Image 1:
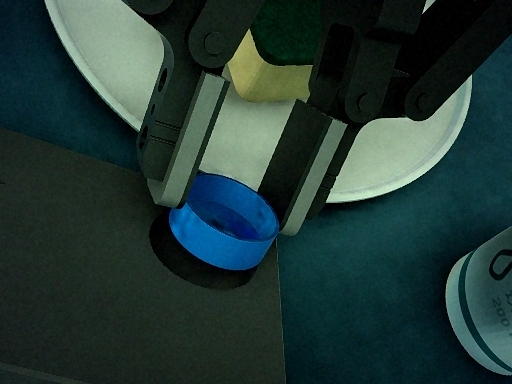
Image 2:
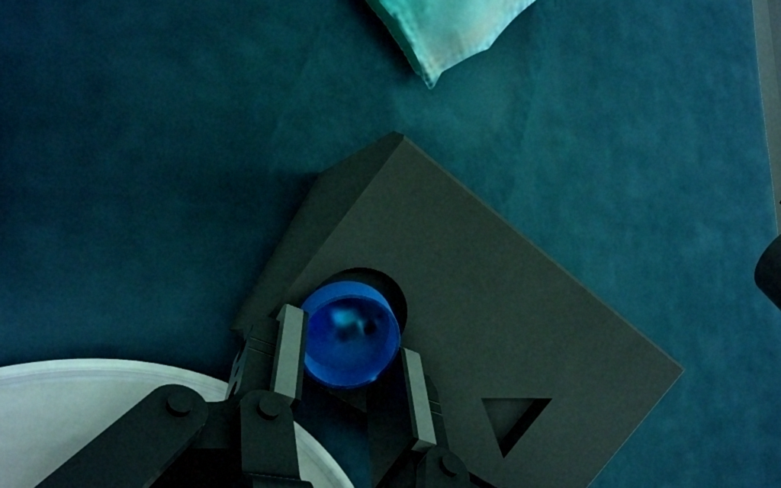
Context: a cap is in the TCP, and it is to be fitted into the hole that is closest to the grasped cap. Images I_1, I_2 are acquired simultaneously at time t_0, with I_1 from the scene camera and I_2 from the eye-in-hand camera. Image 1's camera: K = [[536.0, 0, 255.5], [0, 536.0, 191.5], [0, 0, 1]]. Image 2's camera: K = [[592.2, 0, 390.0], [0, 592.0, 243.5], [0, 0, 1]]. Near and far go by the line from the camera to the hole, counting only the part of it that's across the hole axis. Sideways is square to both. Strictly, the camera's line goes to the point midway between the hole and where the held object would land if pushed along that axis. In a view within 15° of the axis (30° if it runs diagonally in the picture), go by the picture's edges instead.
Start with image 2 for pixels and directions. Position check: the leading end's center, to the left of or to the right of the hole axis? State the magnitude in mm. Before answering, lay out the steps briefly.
Leading end at [344, 327], hole at [356, 317]
Gap along the axis ≈ 2.7 mm
Pushed straight in, it lands at [342, 323]
Its miss has a component of 14.8 px left
Scale that way ≈ 3.26 px/mm
Offset = 14.8 / 3.26 = 4.5 mm
Answer: left, 4.5 mm
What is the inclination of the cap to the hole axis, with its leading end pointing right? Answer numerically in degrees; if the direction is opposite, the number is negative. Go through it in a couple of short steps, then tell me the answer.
Leading end at [344, 327]
10 mm back along its center line: [348, 341]
If it were straight, that would be at [351, 341]
The difference has a component of 2.2 px left
At about 3.5 px/mm, that's 2.2 / 3.5 = 0.6 mm
Its tail end leans asin(0.6 / 10) = 3° that way, so its leading end points right
Answer: 3
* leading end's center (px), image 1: [217, 233]
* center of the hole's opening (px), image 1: [205, 246]
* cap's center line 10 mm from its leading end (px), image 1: [231, 207]
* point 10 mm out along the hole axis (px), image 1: [217, 220]
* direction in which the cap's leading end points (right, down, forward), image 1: [-0.43, 0.77, 0.47]
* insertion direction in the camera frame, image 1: [-0.39, 0.76, 0.52]
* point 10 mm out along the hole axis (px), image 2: [363, 331]
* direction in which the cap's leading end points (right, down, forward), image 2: [-0.20, -0.29, 0.94]
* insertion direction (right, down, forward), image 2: [-0.26, -0.28, 0.92]
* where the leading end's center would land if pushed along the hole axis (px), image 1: [213, 240]
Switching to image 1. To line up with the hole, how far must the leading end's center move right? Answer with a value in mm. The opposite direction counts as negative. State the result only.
-1.6
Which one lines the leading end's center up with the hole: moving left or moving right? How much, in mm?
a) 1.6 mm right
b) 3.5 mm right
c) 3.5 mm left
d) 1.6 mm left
d
